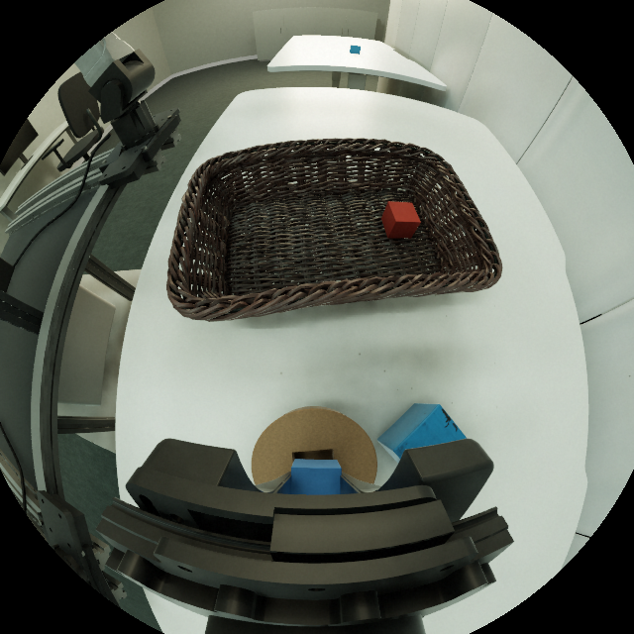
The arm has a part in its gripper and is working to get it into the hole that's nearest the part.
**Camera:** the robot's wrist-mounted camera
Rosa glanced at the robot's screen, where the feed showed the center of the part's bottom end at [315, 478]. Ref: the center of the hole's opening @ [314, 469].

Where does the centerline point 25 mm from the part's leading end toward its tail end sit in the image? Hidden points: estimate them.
[315, 489]

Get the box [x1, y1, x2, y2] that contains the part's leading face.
[293, 458, 337, 497]

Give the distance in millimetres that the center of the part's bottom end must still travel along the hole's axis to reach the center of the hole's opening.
Unclear at this size: probably 0 to 20 mm. A closer look would settle it.

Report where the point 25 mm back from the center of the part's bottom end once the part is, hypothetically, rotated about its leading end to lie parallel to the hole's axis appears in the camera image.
[316, 492]

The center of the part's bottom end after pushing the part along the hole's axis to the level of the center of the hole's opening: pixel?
[315, 473]

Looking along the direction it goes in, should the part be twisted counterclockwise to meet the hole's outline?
Yes.

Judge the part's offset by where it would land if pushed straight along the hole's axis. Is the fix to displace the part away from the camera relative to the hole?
No

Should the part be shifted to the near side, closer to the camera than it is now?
Yes

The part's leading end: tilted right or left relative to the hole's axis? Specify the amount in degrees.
0°
